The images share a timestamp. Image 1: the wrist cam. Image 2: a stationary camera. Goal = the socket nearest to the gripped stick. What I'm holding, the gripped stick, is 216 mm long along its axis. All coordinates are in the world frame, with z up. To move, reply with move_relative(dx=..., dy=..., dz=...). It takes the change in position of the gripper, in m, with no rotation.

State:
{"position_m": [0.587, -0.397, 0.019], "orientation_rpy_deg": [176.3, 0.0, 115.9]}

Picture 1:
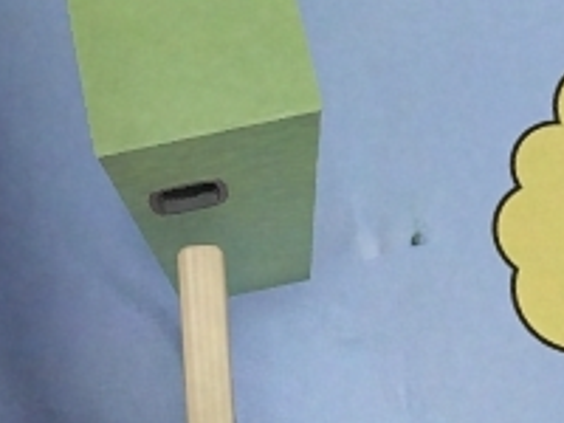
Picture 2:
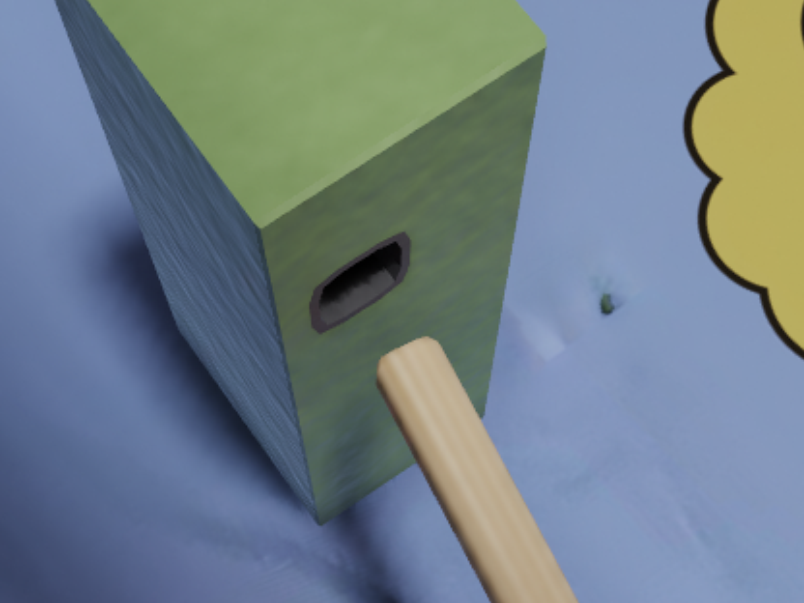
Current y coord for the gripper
-0.397

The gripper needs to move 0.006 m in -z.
move_relative(dx=0.000, dy=0.000, dz=-0.006)

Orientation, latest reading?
[176.3, 0.0, 115.9]
